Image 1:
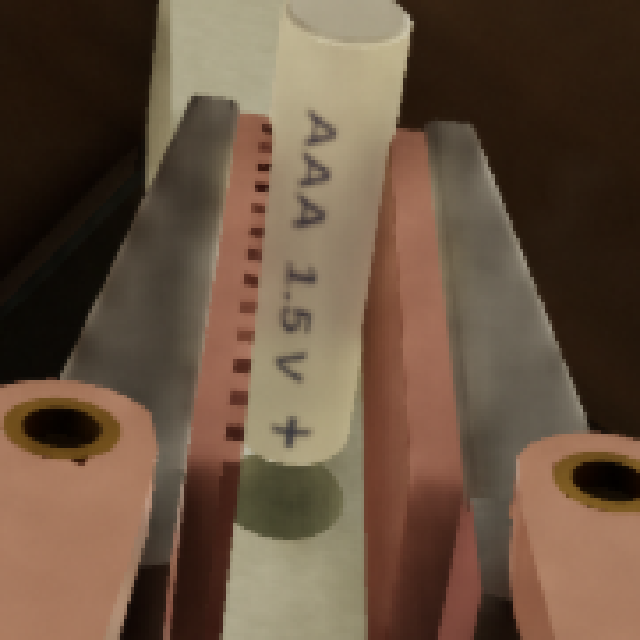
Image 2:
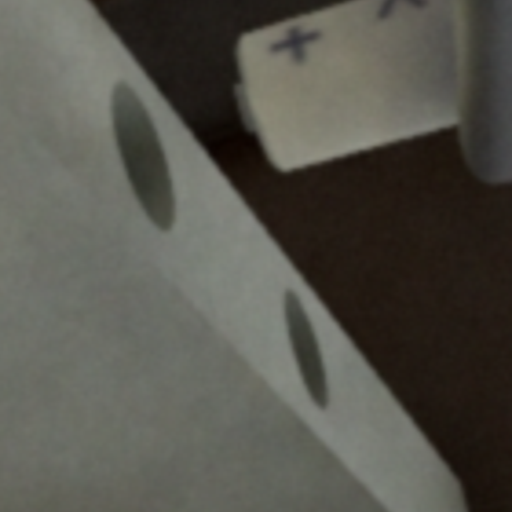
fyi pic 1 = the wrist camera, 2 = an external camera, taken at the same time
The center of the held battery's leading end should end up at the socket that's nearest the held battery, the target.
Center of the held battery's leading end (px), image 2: (243, 109)
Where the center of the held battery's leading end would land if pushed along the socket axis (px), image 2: (136, 143)
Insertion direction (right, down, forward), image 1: [-0.14, 0.90, 0.41]
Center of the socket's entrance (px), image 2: (144, 156)
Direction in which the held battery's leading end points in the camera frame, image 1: [-0.12, 0.93, 0.35]
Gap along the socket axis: 8.4 mm

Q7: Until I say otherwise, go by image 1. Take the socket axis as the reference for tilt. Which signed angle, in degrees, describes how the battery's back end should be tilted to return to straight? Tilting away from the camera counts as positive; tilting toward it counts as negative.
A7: -3.4°

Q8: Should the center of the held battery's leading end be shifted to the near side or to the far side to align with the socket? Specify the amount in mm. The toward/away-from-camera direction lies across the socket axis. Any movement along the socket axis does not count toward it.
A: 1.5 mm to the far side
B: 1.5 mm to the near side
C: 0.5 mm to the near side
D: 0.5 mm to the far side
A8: A

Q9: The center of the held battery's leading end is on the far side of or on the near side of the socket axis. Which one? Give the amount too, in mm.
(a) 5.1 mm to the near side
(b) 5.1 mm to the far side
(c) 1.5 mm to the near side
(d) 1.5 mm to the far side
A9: c
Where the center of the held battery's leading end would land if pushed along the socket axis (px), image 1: (278, 505)
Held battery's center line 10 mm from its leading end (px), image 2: (381, 68)
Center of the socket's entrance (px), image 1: (280, 494)
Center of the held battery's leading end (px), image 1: (289, 441)
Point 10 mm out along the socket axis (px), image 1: (293, 418)

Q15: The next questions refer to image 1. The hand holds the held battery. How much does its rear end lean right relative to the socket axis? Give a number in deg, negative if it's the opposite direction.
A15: -1.3

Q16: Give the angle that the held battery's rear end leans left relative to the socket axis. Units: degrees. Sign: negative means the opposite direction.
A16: 1.3
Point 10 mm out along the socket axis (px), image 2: (270, 115)
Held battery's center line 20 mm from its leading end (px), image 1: (313, 262)

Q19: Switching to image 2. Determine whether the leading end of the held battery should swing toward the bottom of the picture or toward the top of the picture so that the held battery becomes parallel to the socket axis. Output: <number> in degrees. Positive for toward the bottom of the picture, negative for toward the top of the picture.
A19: 1.4
